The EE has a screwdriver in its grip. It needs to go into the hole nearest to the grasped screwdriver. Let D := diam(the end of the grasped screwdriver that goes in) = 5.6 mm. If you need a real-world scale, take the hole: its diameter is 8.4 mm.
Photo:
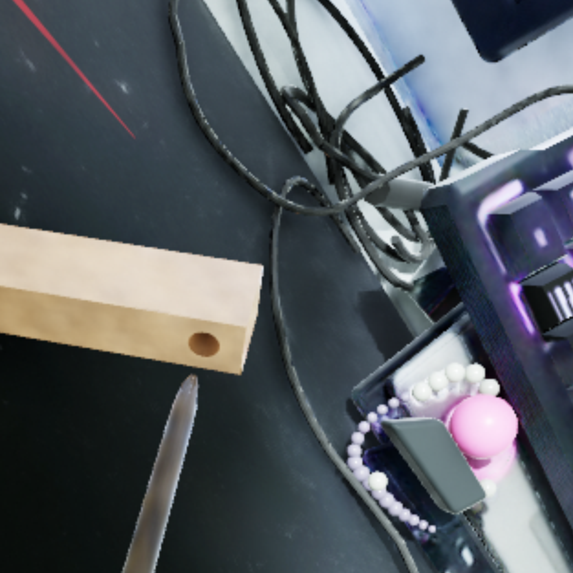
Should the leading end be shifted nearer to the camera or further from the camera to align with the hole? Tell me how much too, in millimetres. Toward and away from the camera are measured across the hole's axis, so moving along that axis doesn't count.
1 mm further

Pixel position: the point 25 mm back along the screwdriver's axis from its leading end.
(177, 433)

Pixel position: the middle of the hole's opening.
(203, 344)

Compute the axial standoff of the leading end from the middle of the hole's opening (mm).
13

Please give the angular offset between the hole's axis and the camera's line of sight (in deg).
44

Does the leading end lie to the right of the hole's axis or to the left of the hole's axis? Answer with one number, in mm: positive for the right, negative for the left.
0

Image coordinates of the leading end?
(193, 376)

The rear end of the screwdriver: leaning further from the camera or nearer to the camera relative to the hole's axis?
Nearer

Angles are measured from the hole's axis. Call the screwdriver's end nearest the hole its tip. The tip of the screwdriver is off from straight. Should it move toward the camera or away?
toward

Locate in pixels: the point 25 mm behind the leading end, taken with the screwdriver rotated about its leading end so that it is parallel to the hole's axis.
(171, 448)

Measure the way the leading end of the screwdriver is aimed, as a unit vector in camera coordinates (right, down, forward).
[0.21, -0.62, 0.76]

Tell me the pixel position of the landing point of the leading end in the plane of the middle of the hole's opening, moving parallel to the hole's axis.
(203, 342)

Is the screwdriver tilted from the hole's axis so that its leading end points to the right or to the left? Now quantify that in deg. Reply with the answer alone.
1° left

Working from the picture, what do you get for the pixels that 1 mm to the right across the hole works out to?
3.9
